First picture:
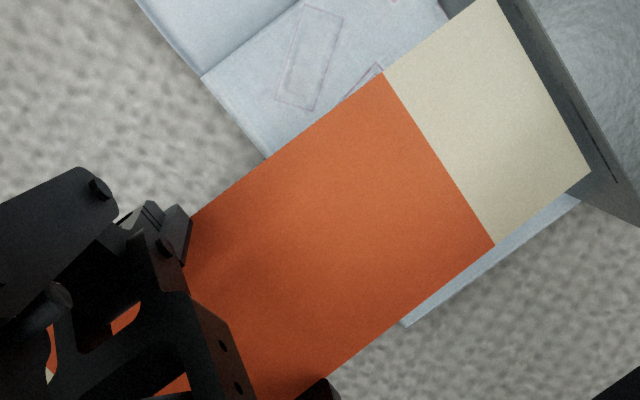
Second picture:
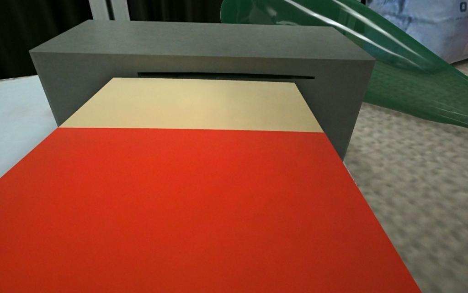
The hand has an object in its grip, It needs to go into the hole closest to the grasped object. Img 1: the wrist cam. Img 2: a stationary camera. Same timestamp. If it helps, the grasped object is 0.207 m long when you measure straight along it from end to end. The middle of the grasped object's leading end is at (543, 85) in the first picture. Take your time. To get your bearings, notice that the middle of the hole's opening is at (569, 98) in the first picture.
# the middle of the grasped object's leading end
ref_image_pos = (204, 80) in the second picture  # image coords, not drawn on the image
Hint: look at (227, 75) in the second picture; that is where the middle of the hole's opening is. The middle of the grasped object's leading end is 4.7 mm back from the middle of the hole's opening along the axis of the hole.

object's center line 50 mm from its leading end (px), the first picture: (415, 184)
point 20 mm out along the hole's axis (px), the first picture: (517, 137)
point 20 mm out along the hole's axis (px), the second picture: (227, 97)
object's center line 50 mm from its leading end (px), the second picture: (186, 151)
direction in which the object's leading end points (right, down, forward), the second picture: [-0.01, -0.52, 0.86]
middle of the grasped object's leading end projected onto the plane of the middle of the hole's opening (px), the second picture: (205, 75)
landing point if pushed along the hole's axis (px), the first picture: (556, 76)

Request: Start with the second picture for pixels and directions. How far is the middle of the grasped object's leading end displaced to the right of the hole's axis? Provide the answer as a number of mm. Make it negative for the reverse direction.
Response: -8.5

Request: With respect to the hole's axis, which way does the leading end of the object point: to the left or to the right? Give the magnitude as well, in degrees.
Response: right, 1°

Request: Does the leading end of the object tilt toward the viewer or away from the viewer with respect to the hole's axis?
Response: away

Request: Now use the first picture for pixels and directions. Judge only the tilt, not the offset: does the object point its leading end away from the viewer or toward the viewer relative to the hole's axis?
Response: away

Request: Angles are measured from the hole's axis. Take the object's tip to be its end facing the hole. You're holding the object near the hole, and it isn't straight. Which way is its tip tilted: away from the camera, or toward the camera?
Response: away

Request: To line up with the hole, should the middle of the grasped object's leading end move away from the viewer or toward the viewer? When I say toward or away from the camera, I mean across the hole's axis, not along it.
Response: away

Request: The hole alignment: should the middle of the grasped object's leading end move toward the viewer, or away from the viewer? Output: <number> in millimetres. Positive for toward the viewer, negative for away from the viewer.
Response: -3.0
